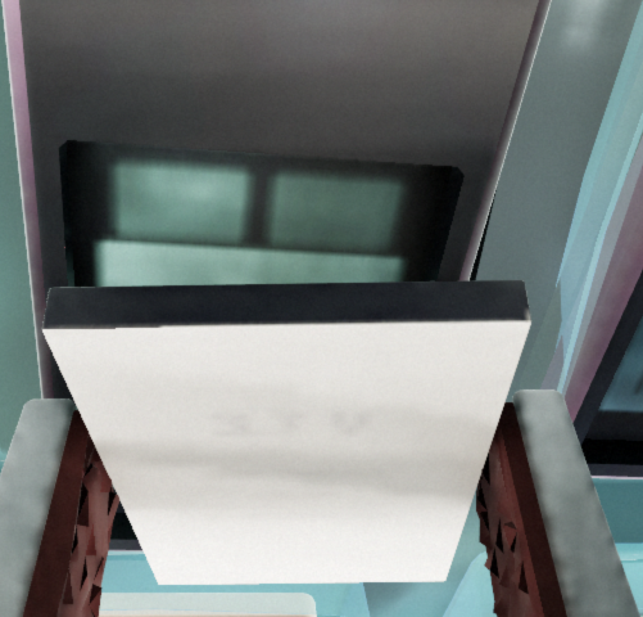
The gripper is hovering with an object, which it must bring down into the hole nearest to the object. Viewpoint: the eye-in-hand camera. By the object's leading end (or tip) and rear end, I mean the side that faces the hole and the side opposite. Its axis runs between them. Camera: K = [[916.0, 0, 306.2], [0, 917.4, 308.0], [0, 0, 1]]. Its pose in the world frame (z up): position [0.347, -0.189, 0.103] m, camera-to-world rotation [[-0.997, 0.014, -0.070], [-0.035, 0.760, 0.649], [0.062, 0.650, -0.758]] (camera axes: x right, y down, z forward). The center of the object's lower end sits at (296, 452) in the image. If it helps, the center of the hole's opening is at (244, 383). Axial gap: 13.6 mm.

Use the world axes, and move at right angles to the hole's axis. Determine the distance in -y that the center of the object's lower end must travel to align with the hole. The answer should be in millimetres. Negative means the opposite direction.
-2.1

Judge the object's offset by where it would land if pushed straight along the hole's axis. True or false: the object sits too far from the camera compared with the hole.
False

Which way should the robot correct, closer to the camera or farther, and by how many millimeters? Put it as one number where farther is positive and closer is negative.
+1.9 mm

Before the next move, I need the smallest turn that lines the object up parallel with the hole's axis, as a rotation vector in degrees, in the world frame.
[15, -3, 0]

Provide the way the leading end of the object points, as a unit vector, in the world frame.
[-0.04, -0.25, -0.97]

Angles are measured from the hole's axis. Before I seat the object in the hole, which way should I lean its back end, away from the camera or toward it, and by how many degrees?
Toward the camera, by 15 degrees.

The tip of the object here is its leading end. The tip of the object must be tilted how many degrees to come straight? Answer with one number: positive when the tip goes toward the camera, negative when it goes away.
-15°

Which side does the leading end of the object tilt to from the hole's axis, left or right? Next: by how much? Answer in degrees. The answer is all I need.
3 degrees right

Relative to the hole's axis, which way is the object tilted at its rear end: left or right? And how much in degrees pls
3 degrees left

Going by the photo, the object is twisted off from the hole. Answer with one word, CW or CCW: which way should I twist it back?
CW

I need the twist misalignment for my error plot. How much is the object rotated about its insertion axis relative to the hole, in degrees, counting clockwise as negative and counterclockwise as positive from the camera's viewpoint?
8°

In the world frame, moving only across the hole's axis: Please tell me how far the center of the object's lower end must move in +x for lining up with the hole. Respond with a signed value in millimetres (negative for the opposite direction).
5.9

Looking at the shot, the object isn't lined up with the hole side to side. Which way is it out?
Right

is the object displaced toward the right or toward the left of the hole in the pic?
toward the right

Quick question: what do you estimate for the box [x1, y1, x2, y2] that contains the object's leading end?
[48, 278, 525, 554]

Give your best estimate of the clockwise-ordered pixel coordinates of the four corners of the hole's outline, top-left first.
(56, 134), (471, 165), (367, 544), (81, 539)

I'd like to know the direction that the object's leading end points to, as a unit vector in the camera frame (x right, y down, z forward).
[-0.01, -0.82, 0.57]

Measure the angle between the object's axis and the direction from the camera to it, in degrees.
64

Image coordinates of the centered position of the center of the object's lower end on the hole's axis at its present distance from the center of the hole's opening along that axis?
(246, 465)

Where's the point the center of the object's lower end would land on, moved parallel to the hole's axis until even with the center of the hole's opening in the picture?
(290, 370)

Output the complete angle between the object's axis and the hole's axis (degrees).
15

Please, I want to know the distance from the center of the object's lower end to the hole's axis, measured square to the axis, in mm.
6.2
